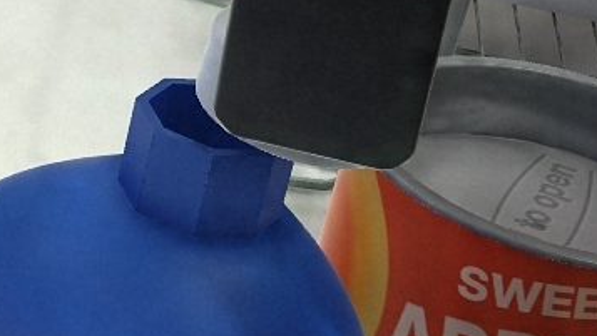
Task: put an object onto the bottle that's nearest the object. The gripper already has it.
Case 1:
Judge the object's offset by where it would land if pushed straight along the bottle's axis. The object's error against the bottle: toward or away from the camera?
Toward
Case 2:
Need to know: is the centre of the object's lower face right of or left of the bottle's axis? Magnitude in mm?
8.8 mm right
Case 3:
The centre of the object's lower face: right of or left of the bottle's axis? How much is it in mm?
8.8 mm right
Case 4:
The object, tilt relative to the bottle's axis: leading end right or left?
left
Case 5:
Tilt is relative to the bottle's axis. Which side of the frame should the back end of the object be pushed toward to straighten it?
Left
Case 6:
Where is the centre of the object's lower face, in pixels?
(297, 114)
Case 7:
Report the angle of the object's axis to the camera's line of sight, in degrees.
64
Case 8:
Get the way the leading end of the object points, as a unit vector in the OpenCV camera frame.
[-0.21, 0.87, 0.44]
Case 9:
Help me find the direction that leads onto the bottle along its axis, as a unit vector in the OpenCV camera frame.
[-0.17, 0.89, 0.42]
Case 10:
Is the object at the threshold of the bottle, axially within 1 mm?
no
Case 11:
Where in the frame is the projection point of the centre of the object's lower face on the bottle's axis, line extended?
(225, 88)
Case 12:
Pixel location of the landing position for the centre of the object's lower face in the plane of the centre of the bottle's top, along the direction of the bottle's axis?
(290, 141)
